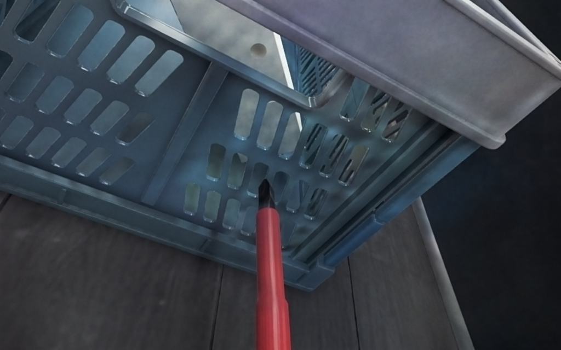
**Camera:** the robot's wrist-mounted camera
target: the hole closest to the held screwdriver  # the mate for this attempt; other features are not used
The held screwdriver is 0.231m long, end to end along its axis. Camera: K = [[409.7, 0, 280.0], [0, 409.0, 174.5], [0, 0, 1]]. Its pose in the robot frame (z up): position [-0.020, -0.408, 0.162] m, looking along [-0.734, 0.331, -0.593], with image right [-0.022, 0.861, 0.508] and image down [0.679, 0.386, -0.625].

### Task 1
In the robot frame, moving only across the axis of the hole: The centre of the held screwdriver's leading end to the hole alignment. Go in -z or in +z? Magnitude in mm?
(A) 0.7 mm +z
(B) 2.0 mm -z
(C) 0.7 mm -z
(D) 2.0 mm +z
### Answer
D
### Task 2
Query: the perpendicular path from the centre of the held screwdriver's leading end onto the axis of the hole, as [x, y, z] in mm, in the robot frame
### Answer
[0.1, -1.0, 2.0]
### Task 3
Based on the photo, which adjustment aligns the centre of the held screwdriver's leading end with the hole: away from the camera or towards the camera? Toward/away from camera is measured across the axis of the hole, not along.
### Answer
Towards
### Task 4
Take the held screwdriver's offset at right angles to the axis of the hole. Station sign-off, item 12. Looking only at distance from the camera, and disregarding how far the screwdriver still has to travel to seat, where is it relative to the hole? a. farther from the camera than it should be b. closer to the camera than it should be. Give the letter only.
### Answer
a
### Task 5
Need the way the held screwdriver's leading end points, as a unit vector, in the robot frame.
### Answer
[-1.00, -0.10, 0.01]
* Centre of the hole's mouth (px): [258, 51]
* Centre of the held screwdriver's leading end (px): [265, 179]
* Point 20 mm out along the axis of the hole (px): [259, 73]
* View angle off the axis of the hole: 29°
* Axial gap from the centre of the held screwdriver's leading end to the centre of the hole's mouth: 84.4 mm
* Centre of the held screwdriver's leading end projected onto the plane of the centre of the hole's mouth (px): [258, 55]
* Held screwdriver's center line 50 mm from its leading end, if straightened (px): [274, 317]
